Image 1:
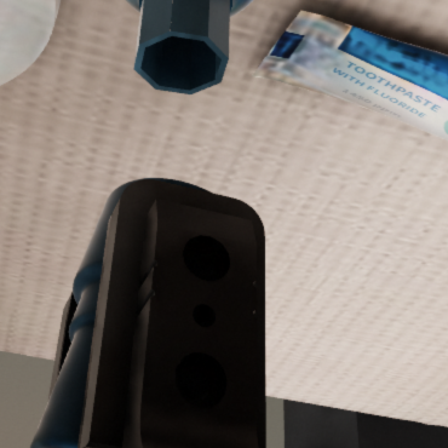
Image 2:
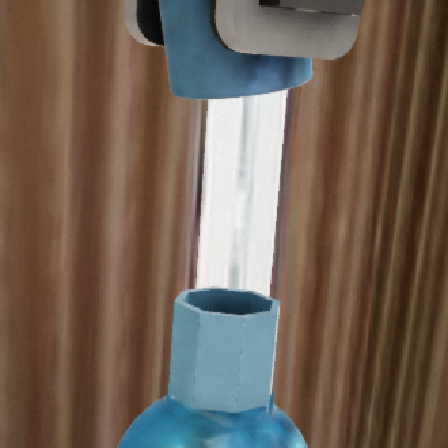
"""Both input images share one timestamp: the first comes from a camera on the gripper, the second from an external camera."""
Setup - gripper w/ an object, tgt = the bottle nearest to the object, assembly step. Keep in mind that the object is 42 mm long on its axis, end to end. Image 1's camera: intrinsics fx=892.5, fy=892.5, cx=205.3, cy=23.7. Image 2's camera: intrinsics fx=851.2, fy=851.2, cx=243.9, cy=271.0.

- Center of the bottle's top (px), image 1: [180, 64]
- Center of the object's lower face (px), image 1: [176, 221]
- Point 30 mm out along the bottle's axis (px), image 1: [169, 195]
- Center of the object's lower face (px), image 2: [241, 86]
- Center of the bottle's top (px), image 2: [227, 300]
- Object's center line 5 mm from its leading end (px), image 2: [238, 56]
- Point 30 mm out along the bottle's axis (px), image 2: [241, 127]
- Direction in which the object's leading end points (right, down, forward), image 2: [0.11, 0.93, 0.34]
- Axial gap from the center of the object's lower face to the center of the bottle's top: 36.4 mm
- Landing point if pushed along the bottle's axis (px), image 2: [225, 296]
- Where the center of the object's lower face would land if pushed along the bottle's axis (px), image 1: [188, 57]

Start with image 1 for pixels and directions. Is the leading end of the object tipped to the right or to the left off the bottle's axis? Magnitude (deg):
12° right

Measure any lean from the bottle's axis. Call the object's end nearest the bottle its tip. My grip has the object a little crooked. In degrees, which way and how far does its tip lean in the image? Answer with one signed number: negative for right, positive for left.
-12°

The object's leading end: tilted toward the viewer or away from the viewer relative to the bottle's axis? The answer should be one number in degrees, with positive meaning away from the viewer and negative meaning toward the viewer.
+4

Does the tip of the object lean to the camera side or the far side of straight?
It leans to the far side, by 4°.

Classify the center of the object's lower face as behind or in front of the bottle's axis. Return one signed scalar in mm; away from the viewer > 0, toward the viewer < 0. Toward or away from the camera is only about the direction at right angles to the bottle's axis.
-2.2

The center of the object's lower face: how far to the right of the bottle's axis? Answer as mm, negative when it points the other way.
+1.6

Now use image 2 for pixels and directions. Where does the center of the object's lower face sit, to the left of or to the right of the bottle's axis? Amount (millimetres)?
0.5 mm left
